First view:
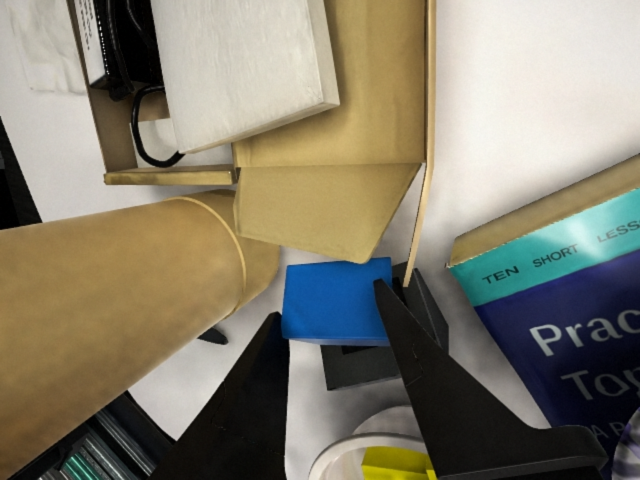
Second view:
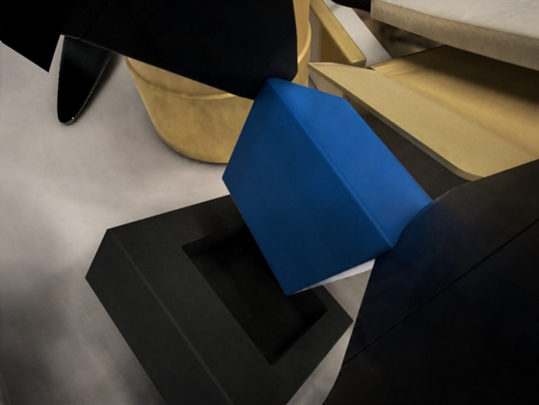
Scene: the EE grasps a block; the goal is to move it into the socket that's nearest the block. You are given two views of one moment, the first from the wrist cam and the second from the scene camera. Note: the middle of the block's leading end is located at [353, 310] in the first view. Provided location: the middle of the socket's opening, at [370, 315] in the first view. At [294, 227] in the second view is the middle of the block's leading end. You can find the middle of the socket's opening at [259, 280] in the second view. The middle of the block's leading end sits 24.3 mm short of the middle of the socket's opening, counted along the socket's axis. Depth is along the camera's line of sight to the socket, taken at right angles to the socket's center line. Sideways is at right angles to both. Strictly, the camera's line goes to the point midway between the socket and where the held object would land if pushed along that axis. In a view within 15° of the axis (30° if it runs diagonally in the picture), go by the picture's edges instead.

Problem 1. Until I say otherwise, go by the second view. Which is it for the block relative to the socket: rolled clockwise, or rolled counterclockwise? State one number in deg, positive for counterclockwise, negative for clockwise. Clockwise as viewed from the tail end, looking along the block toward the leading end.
-14.1

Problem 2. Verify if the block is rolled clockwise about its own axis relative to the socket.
Yes

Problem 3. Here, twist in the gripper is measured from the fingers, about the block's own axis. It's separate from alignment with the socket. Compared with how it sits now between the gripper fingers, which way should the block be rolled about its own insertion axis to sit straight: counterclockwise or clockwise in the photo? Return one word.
counterclockwise

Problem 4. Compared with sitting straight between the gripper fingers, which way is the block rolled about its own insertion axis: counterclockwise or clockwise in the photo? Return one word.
clockwise

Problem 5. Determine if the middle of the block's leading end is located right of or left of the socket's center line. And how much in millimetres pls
3.1 mm left

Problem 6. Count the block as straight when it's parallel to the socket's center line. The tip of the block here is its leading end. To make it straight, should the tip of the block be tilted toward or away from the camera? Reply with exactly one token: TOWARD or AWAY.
TOWARD

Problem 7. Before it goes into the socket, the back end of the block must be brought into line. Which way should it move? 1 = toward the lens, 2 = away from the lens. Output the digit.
2

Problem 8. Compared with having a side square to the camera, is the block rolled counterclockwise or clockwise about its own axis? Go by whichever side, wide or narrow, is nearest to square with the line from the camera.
Clockwise

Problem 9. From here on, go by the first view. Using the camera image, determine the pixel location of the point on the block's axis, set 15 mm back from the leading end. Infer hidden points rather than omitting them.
[344, 304]

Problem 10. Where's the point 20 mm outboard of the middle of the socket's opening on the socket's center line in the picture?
[360, 307]

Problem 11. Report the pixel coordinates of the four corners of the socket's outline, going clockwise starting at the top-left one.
[331, 296], [398, 276], [417, 336], [342, 355]

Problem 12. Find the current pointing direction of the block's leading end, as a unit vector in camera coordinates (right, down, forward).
[0.38, 0.39, 0.84]

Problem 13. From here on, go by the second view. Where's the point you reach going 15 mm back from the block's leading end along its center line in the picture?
[327, 191]

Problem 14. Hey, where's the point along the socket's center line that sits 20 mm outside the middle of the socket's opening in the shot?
[295, 242]

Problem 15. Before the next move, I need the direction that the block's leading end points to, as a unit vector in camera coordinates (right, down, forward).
[-0.53, 0.64, 0.56]

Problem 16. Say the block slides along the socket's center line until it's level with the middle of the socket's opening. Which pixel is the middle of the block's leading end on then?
[250, 275]

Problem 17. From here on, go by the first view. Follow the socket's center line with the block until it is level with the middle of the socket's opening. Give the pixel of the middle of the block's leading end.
[367, 319]
